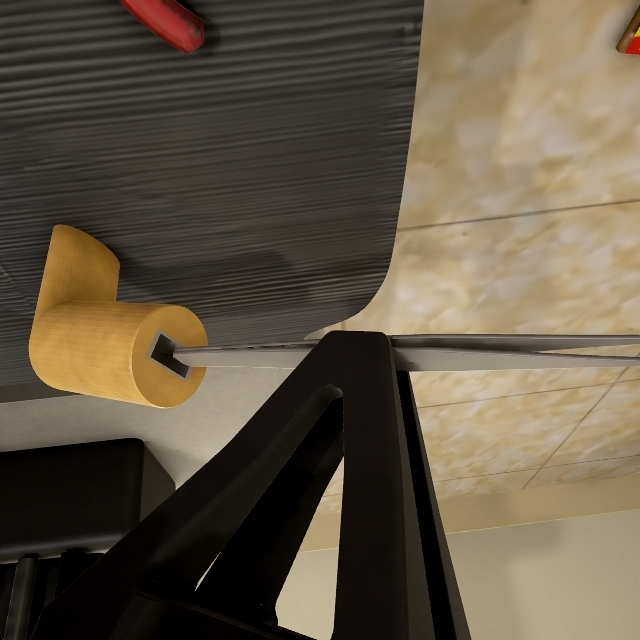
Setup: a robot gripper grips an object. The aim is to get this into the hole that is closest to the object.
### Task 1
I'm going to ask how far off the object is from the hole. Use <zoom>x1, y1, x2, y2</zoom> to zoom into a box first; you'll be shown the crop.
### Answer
<zoom>130, 270, 310, 450</zoom>
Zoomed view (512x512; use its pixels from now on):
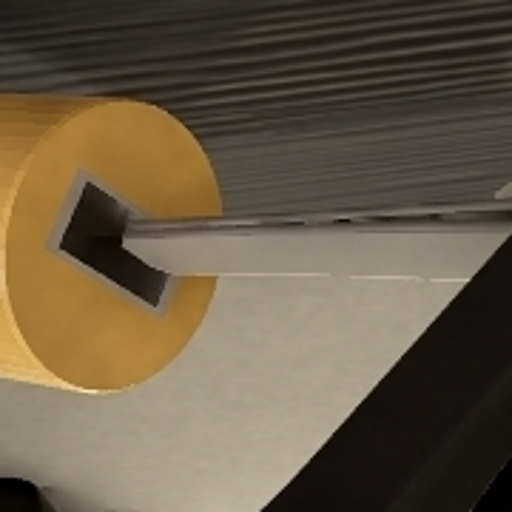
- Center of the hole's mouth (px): (122, 245)
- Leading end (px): (139, 247)
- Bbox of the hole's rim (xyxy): [58, 180, 181, 307]
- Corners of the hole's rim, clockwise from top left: (87, 180), (181, 244), (156, 307), (58, 247)
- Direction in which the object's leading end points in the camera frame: [-0.88, 0.04, 0.47]
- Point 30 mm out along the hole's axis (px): (373, 273)
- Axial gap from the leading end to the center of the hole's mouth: 1 mm
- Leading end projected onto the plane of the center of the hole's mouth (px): (134, 247)
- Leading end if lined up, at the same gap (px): (127, 246)
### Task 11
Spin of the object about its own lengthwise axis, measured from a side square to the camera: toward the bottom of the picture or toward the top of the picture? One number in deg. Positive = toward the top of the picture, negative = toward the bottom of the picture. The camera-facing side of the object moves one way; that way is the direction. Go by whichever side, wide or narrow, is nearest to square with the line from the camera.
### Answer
27
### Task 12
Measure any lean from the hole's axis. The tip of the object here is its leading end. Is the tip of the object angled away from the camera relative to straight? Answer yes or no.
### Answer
no
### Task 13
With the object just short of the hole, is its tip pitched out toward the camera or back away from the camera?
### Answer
Out toward the camera
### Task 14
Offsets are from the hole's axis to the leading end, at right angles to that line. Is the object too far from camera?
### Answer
Yes
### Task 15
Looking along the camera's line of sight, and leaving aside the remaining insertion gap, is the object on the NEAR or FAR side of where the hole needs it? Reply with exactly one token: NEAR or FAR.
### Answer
FAR
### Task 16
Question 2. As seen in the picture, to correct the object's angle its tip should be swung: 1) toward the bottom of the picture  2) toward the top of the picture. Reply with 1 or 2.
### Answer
2
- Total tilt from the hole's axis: 6°
